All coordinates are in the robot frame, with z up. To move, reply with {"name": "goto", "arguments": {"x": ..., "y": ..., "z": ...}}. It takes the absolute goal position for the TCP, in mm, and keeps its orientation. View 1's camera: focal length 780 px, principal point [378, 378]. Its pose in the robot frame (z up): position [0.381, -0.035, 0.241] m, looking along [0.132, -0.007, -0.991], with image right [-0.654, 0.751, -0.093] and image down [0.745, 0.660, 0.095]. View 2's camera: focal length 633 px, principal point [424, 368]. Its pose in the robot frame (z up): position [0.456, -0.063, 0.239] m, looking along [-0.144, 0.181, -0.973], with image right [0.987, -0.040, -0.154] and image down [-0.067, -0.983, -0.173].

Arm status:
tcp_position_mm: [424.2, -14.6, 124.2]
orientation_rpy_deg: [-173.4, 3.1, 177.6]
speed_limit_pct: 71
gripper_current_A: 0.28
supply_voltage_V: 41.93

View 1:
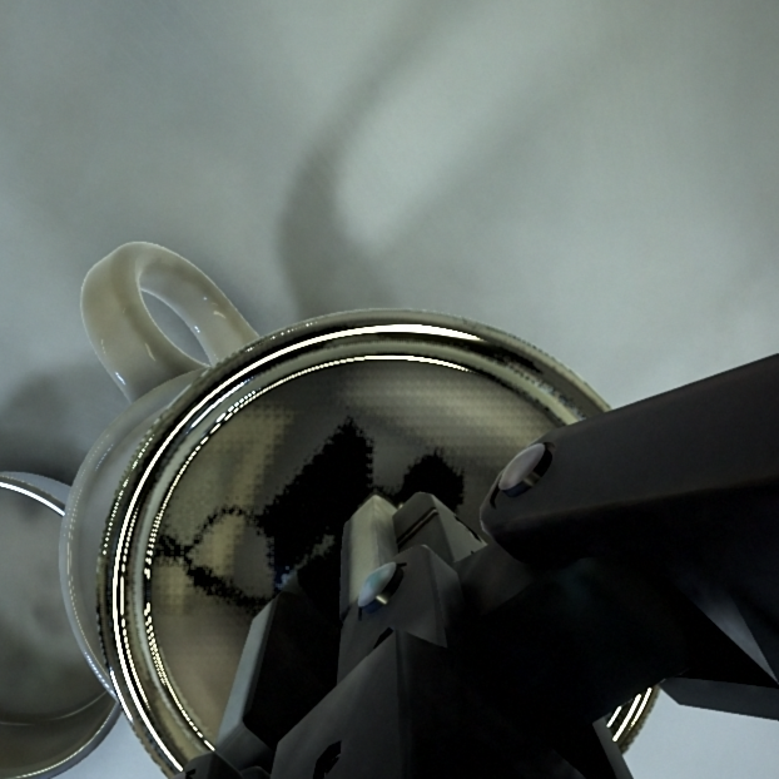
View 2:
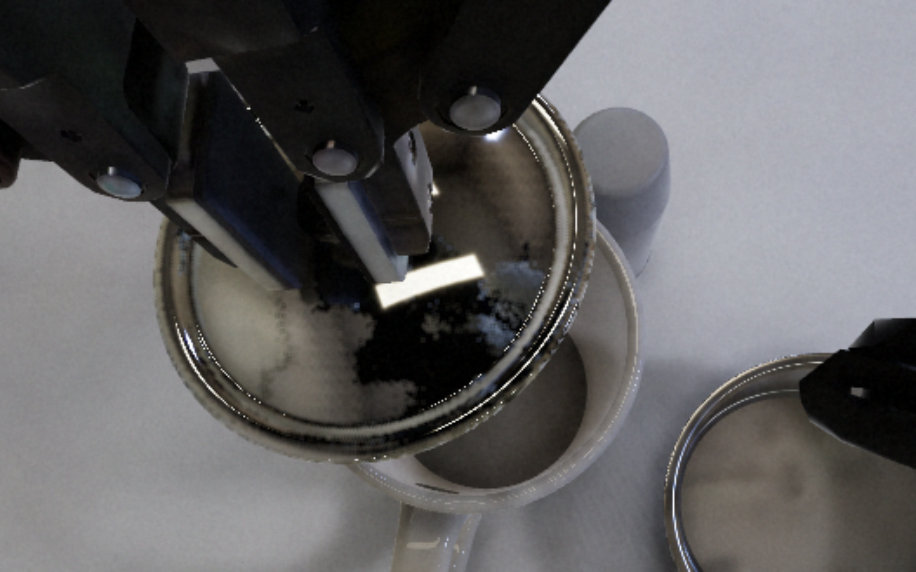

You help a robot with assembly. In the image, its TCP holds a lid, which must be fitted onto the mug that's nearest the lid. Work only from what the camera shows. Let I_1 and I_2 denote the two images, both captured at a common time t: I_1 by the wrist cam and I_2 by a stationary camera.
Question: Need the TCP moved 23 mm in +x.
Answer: {"name": "goto", "arguments": {"x": 447.2, "y": -14.6, "z": 124.2}}
